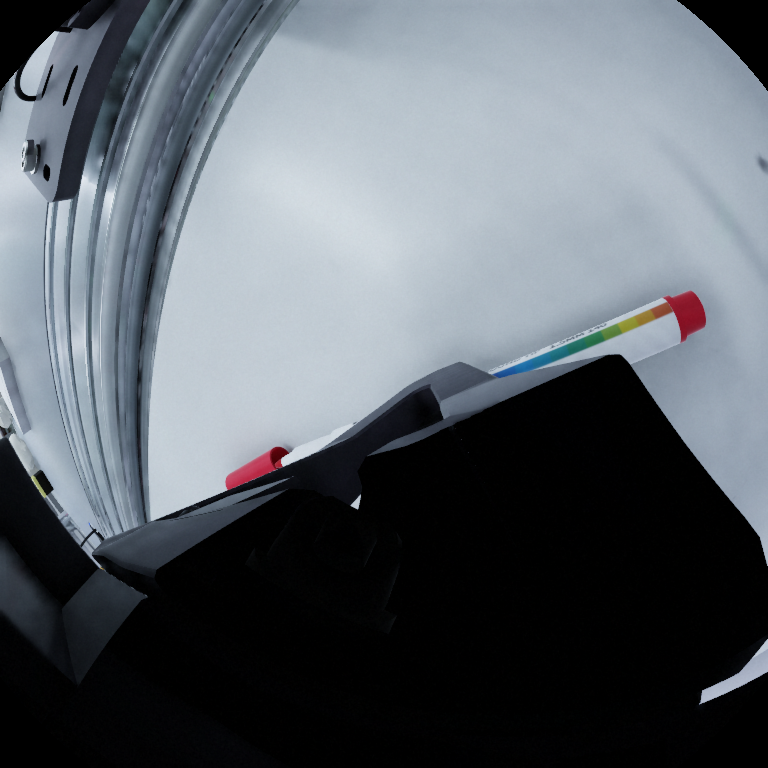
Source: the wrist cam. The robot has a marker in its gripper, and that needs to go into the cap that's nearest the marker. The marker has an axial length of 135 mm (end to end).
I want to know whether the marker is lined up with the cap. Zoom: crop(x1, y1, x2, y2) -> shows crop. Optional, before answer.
crop(220, 420, 320, 520)
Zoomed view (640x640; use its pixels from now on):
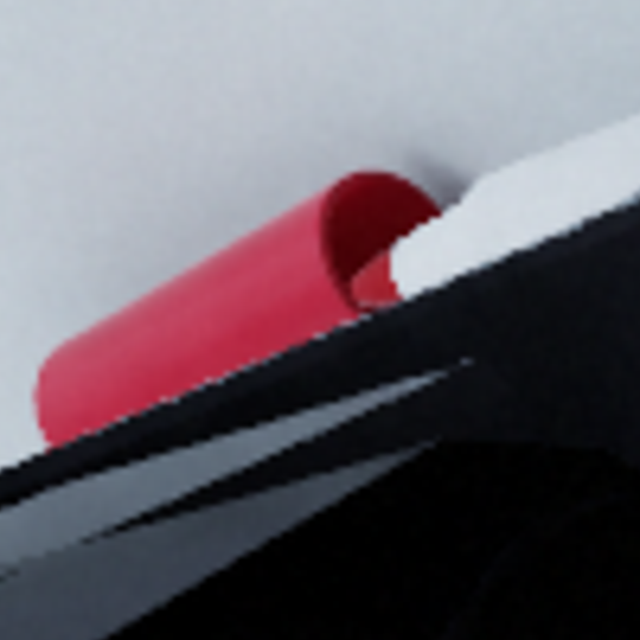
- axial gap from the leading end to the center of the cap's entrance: 1 mm
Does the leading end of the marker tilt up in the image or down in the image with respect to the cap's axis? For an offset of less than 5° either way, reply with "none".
up
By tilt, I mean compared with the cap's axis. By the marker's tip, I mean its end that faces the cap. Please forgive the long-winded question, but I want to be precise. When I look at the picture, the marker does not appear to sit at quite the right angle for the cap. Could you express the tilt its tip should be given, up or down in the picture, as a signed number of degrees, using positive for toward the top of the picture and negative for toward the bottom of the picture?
-7°
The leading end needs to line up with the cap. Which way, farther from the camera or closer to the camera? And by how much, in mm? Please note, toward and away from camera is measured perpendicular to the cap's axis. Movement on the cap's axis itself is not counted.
5 mm farther
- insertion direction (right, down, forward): [-0.75, 0.46, 0.48]
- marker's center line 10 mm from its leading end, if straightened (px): (453, 237)
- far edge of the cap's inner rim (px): (443, 223)
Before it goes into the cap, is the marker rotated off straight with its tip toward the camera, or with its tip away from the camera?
It's rotated with its tip away from the camera.
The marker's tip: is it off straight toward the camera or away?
Away, by 3°.
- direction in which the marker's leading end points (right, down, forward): [-0.78, 0.34, 0.53]
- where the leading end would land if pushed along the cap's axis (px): (350, 295)
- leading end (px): (358, 290)
